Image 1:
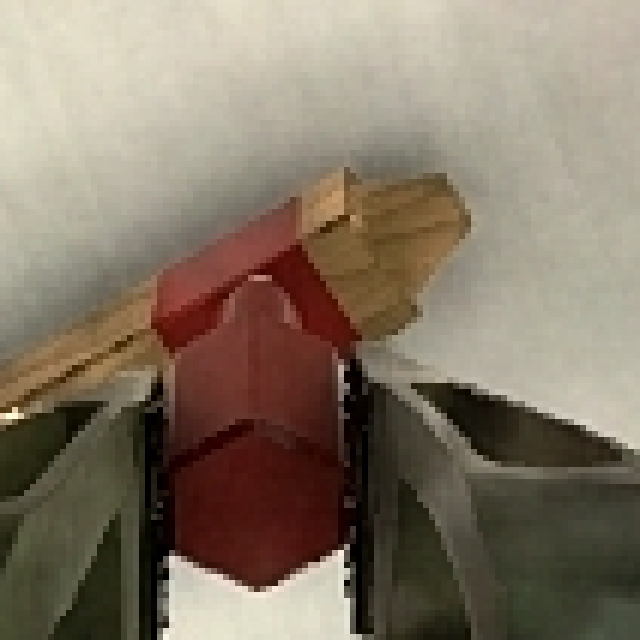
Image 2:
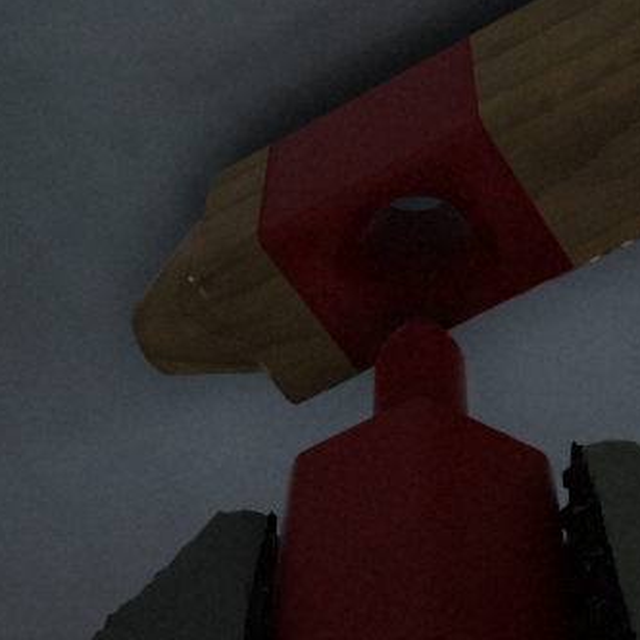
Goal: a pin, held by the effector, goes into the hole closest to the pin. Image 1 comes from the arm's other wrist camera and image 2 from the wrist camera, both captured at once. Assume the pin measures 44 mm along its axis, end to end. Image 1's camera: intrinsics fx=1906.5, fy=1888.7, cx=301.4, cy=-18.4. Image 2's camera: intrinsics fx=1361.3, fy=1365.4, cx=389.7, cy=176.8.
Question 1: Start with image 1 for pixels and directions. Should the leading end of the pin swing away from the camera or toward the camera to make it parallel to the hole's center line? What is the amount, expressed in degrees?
Away, 4 degrees
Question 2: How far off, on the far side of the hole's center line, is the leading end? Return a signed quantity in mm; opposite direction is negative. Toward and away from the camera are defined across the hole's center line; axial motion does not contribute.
-6.8
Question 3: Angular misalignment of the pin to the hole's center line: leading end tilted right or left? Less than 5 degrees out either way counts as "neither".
neither
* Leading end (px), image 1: [258, 286]
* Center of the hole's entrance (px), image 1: [260, 338]
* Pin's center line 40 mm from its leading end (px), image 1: [255, 487]
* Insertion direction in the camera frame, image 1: [0.00, -0.25, 0.97]
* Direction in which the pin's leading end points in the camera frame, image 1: [-0.02, -0.32, 0.95]
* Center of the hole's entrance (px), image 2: [418, 256]
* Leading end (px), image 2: [420, 331]
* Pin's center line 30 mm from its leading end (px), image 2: [421, 595]
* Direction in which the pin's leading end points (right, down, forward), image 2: [0.02, -0.43, 0.90]
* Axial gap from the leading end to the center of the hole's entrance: 0.5 mm
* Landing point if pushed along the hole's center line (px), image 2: [420, 327]
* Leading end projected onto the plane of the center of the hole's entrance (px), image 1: [258, 284]
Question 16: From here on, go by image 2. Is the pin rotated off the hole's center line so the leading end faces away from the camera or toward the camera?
Away
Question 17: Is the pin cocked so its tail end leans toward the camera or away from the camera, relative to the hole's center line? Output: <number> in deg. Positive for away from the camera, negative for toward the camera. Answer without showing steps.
-5
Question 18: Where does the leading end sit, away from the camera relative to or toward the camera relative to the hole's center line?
Away
